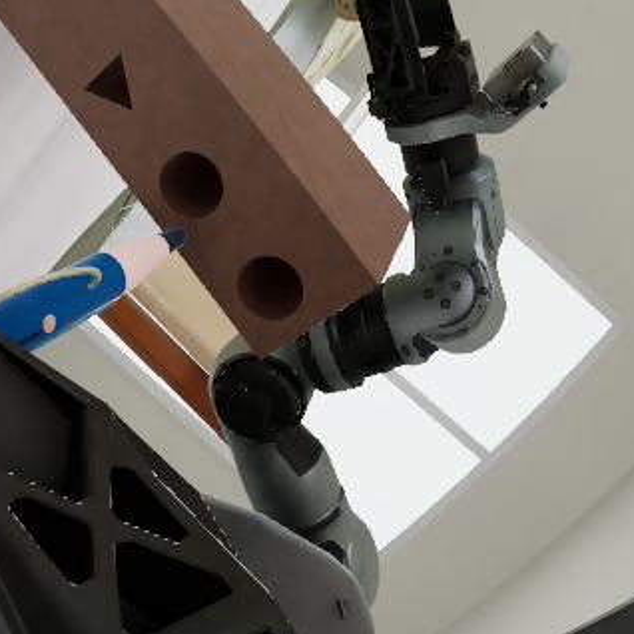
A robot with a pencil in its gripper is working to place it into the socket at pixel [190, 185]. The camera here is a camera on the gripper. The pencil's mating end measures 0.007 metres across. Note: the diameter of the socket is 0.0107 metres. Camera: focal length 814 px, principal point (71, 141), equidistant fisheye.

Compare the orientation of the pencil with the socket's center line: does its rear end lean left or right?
Left
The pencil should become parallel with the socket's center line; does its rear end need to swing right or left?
Right
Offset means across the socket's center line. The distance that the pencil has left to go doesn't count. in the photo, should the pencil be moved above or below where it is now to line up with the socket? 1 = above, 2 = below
1
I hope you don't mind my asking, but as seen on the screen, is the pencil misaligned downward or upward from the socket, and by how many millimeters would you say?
Downward, 7.6 mm
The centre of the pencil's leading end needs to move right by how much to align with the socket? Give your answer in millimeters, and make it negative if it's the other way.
+0.4
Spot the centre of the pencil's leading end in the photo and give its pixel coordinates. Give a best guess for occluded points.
(183, 233)
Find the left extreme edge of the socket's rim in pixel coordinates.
(159, 180)
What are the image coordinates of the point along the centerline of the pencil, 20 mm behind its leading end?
(111, 273)
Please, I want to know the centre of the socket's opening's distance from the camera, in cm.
12.6 cm
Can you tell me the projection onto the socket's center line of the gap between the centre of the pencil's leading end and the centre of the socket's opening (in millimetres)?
1.1
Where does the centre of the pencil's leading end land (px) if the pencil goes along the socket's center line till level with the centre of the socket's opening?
(186, 231)
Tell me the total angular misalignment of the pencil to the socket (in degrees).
6
